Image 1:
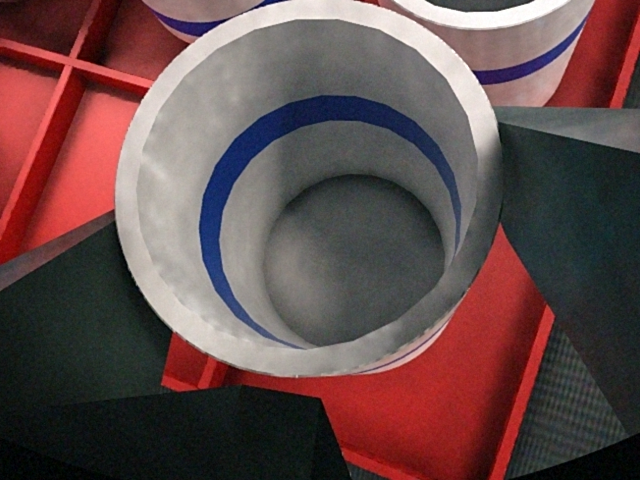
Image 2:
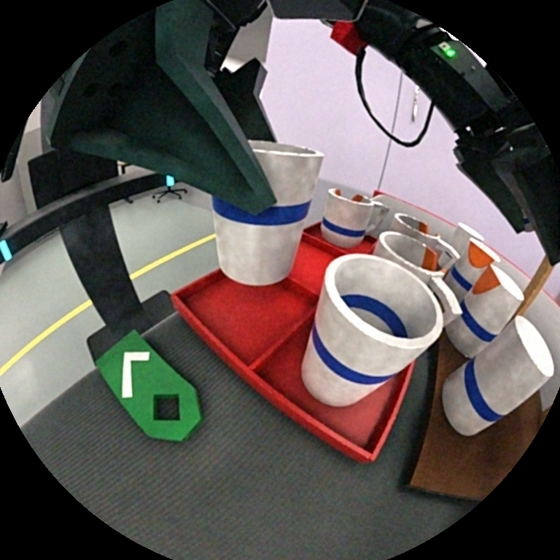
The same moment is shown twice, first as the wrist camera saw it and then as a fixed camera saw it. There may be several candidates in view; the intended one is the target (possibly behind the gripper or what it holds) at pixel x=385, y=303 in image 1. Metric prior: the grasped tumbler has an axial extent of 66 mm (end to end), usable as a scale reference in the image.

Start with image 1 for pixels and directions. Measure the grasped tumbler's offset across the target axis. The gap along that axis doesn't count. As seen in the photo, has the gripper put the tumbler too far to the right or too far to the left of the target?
It has put it too far to the left.

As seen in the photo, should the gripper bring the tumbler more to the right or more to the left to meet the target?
It should bring it more to the right.

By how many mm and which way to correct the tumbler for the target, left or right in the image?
2 mm right

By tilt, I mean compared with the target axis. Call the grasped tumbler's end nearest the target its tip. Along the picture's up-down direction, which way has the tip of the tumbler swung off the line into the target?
Downward

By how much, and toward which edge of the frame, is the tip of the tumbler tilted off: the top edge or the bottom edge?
2° toward the bottom edge

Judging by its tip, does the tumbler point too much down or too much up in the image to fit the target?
down

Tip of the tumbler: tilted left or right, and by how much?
Left by 3°

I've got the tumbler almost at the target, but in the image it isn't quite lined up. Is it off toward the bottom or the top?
top

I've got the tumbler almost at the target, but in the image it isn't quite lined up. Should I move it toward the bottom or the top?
bottom

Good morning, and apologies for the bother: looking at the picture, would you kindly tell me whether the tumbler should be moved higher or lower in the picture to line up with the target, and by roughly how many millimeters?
Lower, by 4 mm
